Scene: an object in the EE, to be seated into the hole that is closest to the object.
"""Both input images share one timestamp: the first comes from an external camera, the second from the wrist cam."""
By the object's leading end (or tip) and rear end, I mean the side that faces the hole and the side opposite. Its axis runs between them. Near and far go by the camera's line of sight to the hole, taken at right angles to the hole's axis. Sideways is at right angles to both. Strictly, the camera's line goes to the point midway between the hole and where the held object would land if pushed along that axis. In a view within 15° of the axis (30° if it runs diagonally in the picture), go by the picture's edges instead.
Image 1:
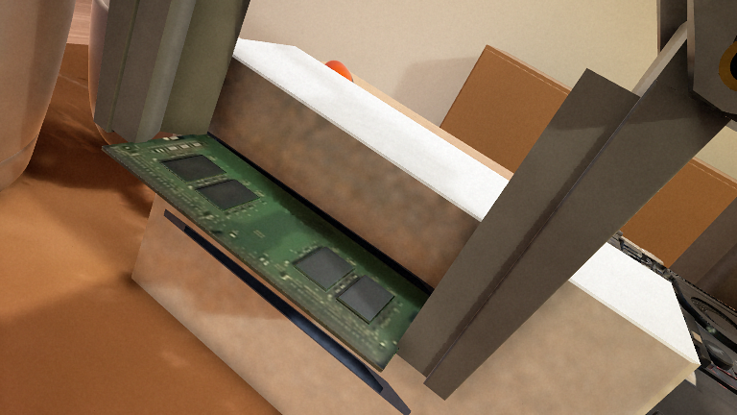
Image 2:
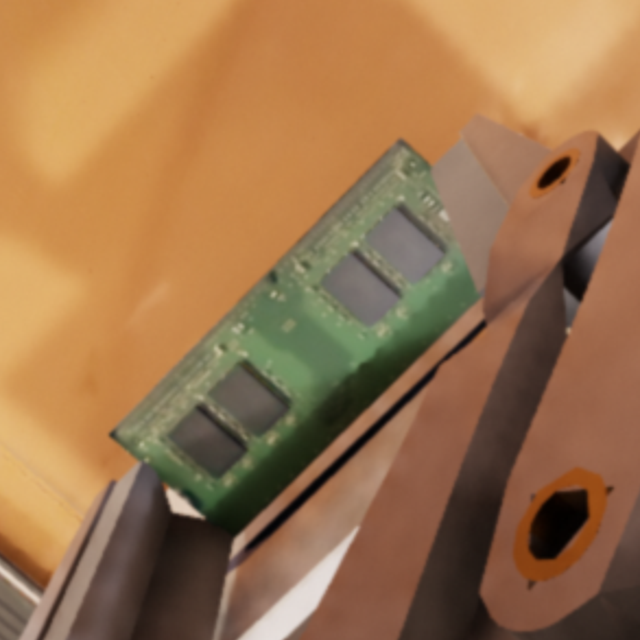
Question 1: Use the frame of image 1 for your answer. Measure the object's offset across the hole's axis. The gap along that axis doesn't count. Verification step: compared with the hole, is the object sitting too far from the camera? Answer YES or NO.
NO

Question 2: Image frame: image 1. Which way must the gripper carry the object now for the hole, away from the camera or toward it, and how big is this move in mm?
Away from the camera, 1.5 mm.

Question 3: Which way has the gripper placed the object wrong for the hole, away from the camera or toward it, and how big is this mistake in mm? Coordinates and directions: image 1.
Toward the camera, 1.5 mm.

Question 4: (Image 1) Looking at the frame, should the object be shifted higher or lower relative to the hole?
Lower
